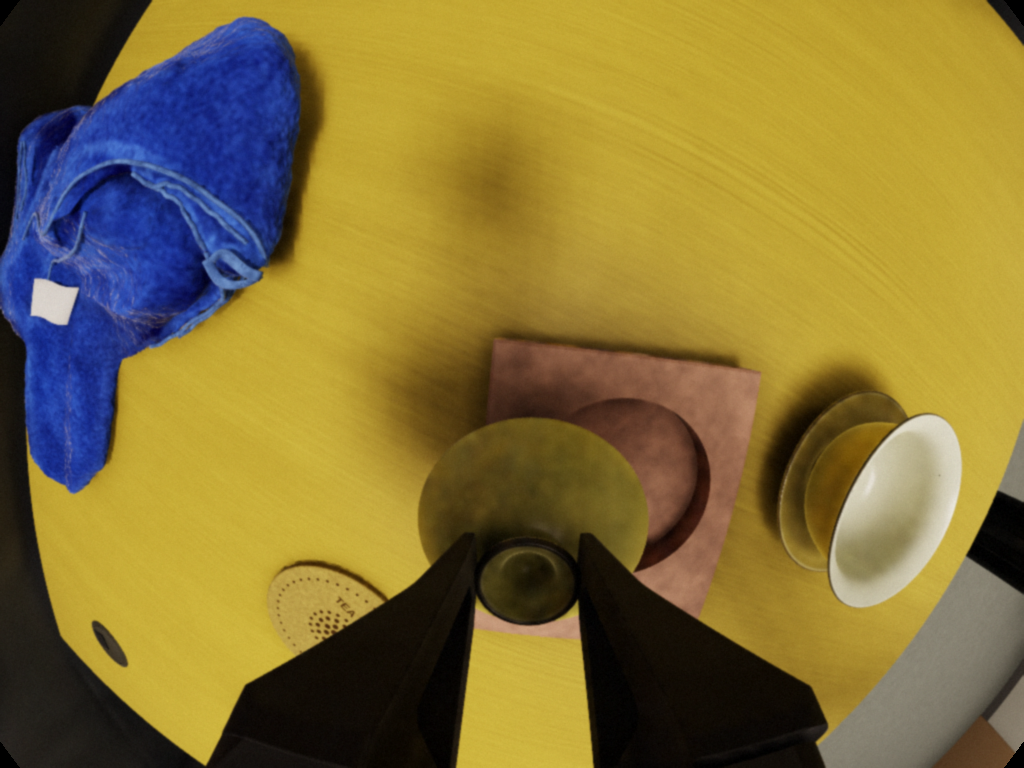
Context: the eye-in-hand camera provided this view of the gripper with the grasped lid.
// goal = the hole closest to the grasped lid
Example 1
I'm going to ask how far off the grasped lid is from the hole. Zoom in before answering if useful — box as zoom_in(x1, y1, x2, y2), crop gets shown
zoom_in(330, 190, 880, 740)
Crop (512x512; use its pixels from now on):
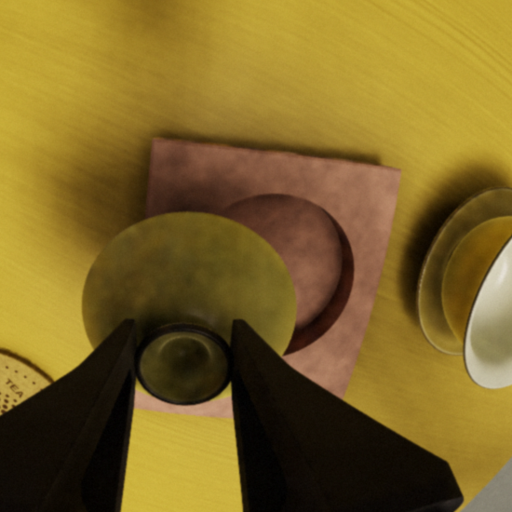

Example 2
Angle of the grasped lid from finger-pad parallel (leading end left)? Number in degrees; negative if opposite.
-2.9

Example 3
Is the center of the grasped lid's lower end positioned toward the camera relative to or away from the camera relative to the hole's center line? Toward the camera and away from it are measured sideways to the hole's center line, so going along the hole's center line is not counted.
Toward

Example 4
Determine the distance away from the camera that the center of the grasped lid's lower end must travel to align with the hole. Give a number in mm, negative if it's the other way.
+9.2

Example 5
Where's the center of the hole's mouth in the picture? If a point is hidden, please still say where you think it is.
(269, 283)

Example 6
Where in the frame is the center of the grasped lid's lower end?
(188, 316)

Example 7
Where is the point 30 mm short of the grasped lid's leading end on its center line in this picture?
(184, 363)

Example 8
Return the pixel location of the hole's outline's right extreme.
(353, 262)

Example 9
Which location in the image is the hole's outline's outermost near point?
(253, 195)

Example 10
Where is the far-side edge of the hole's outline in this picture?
(280, 356)

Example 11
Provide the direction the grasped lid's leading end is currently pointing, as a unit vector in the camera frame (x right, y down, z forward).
[0.08, -0.13, 0.99]

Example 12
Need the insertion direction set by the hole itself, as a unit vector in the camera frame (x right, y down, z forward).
[0.07, -0.14, 0.99]

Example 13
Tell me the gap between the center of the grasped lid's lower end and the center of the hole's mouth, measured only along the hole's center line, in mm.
35.0 mm

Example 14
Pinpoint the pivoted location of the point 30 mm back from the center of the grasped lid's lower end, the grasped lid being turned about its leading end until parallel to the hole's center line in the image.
(185, 363)

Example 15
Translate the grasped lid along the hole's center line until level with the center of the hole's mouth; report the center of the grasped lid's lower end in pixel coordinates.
(190, 279)
